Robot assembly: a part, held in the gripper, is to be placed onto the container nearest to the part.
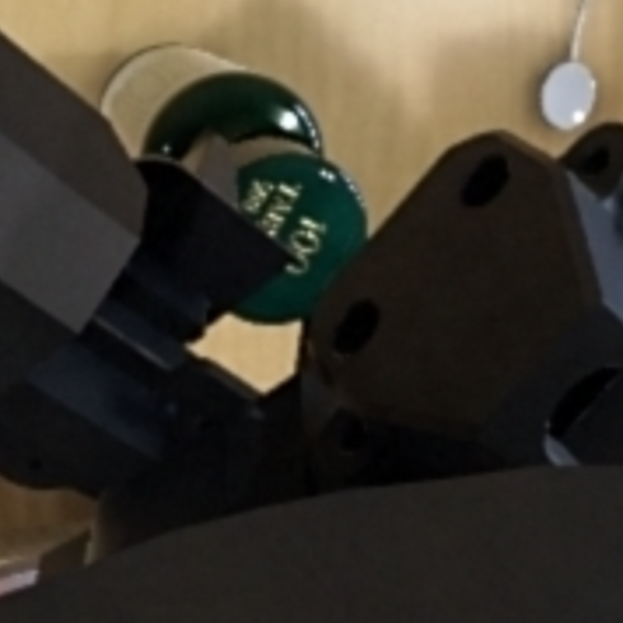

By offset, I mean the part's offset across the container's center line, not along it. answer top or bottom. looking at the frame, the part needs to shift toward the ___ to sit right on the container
top

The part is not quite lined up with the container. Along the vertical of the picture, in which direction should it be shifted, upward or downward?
Upward

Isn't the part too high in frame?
No

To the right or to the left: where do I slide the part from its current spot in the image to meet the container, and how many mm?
To the right, 2.8 mm
